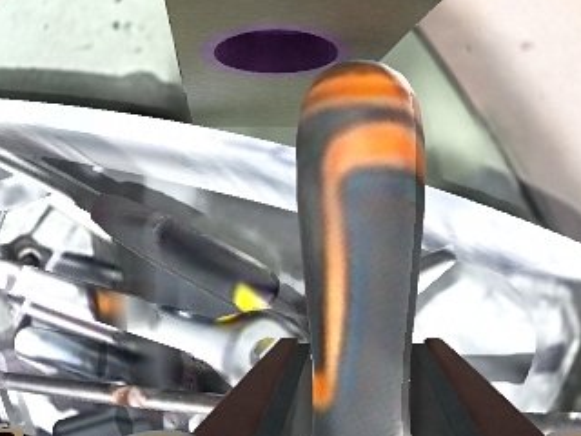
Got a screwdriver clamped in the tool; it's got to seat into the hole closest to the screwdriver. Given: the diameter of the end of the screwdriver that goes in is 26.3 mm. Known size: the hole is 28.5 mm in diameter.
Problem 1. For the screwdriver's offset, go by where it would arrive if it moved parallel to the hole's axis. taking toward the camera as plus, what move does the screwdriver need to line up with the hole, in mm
-2.0 mm
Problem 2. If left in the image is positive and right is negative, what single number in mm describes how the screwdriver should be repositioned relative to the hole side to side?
+19.0 mm
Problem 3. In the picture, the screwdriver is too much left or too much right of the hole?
Too much right
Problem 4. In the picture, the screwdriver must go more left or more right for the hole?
More left
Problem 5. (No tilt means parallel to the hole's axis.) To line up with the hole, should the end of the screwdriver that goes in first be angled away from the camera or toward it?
toward
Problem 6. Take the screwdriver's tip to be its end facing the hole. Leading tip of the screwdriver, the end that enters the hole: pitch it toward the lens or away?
Toward the lens
